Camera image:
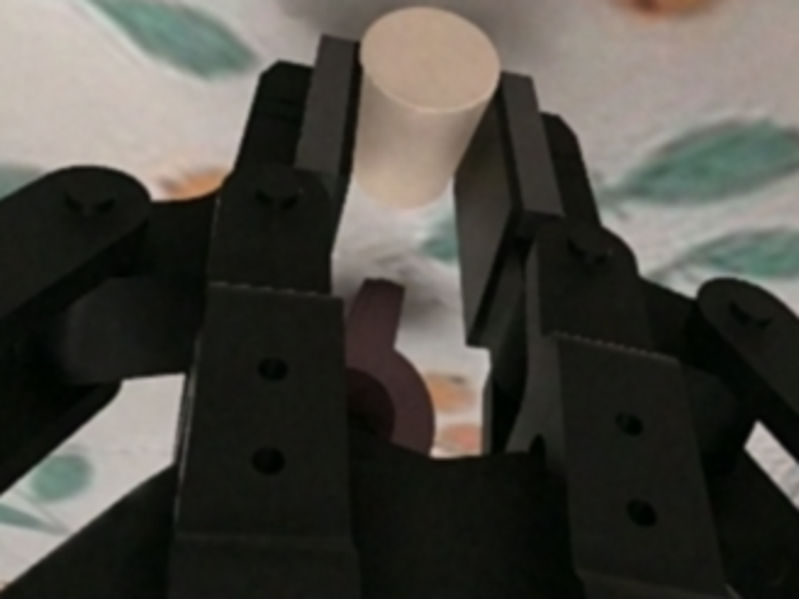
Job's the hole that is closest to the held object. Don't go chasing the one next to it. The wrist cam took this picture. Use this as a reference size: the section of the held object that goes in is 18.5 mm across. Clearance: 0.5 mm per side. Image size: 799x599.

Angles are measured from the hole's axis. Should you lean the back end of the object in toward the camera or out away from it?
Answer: away

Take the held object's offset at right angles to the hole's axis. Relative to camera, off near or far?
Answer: Far

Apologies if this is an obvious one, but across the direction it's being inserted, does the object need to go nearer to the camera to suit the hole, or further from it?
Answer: nearer
